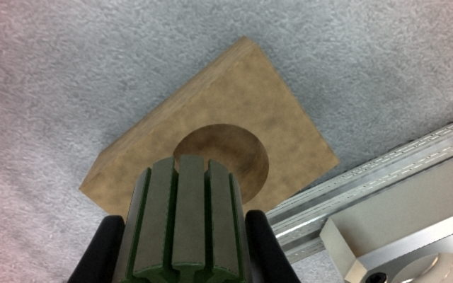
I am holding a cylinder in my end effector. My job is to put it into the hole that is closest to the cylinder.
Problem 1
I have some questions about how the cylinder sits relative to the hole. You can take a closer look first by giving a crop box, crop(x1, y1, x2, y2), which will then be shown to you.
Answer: crop(50, 23, 310, 283)
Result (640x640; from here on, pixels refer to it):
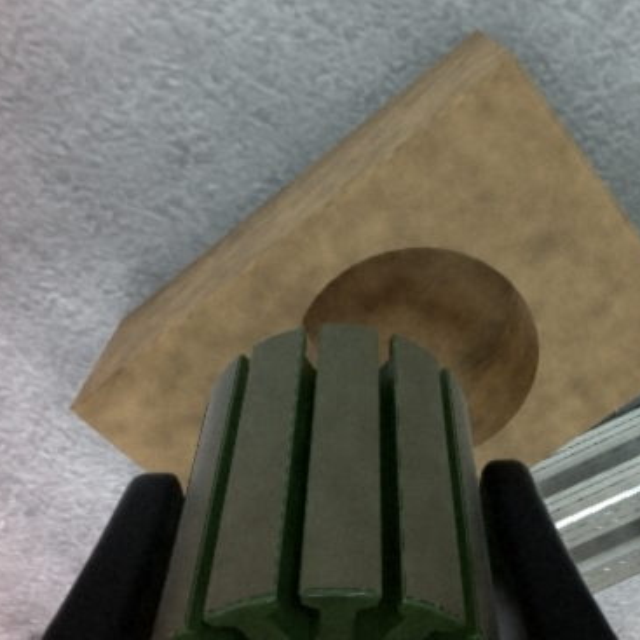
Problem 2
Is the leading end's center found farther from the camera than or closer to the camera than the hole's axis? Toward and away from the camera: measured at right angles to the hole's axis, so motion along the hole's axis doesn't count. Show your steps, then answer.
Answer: Leading end at (339, 423), hole at (418, 362)
Gap along the axis ≈ 20.6 mm
Pushed straight in, it lands at (339, 358)
Its miss has a component of 10.1 px closer to the camera
Scale that way ≈ 4.86 px/mm
Offset = 10.1 / 4.86 = 2.1 mm
Final answer: closer
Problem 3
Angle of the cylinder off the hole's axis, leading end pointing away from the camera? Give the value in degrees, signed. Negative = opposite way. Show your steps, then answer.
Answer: If it were straight, the cylinder would be seen about 34° from end-on
It's seen about 45° from end-on
Its tail end leans 45 - 34 = 11° farther from the camera, so its leading end points closer to the camera
Final answer: -11
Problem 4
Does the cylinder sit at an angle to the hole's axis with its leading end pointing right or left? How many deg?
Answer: right, 2°
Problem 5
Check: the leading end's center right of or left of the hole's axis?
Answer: left
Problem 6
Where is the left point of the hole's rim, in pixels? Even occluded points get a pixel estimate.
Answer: (294, 373)
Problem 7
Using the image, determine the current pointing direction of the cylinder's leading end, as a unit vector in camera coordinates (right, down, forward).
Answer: [-0.07, -0.58, 0.81]
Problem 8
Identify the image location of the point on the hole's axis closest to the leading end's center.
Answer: (429, 426)
